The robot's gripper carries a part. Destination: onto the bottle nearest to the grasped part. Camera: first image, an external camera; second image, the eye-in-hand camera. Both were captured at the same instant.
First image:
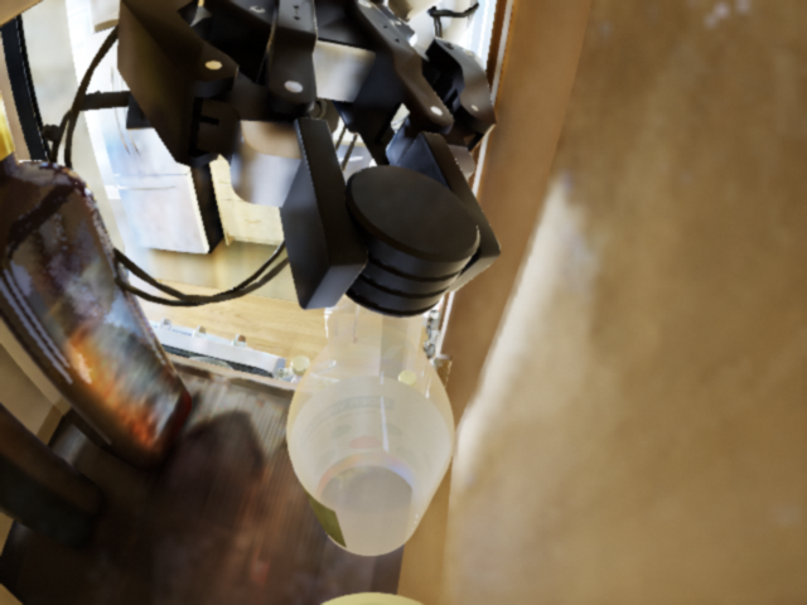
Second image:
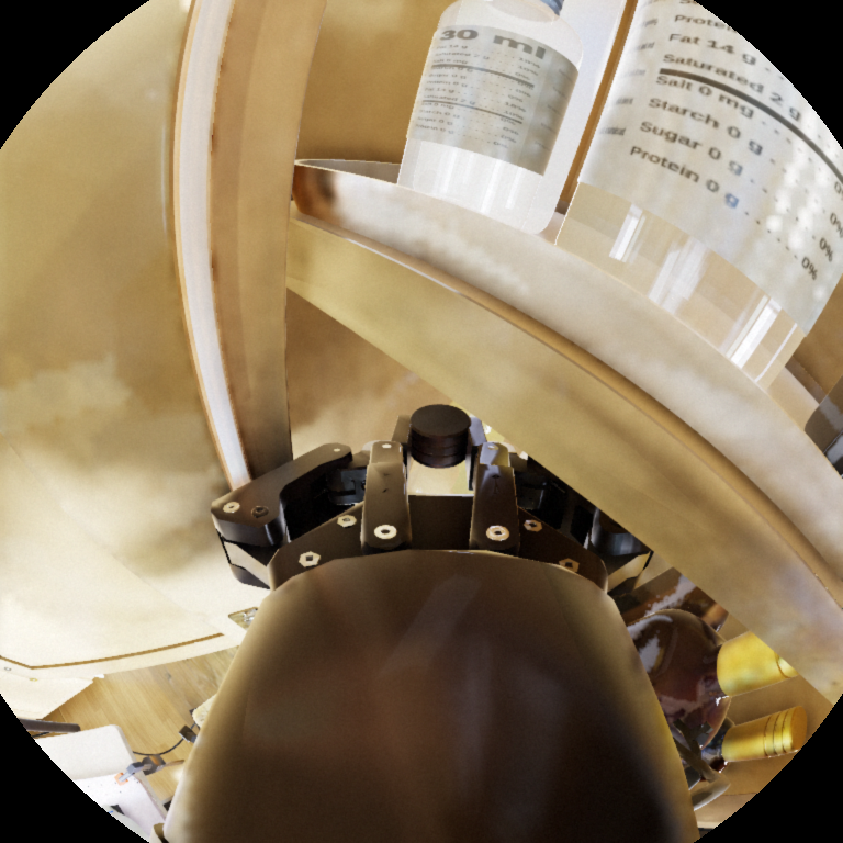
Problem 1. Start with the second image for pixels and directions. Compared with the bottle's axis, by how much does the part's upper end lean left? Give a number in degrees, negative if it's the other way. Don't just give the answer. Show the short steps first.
Lower end at (439, 449)
10 mm back along its center line: (439, 433)
If it were straight, that would be at (444, 436)
The difference has a component of 5.8 px left
At about 2.08 px/mm, that's 5.8 / 2.08 = 2.8 mm
Its upper end leans asin(2.8 / 10) = 16° that way, so its lower end points right
Answer: 16
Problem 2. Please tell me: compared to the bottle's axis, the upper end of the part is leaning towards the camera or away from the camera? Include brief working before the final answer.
Lower end at (439, 449)
10 mm back along its center line: (439, 433)
If it were straight, that would be at (444, 436)
The difference has a component of 2.1 px away from the camera
At about 1.47 px/mm, that's 2.1 / 1.47 = 1.4 mm
Its upper end leans asin(1.4 / 10) = 8° that way, so its lower end points towards the camera
Answer: away
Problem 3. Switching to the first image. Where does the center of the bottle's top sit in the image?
(374, 311)
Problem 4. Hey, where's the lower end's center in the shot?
(385, 265)
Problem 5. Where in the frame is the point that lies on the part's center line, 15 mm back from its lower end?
(411, 216)
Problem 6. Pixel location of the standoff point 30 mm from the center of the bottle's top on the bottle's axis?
(379, 207)
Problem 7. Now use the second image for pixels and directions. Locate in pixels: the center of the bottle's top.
(436, 467)
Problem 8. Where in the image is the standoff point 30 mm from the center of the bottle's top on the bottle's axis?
(452, 429)
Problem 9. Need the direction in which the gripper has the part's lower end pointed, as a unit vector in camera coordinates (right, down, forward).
[0.00, 0.84, 0.54]
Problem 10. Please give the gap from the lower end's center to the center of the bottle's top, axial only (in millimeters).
14.3 mm
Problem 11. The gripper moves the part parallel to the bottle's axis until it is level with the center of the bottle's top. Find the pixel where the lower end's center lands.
(432, 466)
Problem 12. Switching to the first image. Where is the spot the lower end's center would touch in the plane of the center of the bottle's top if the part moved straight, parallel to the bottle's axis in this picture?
(382, 308)
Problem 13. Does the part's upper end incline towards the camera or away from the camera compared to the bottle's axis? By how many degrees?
towards, 5°
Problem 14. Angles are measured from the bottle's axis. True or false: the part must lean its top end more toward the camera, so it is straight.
False
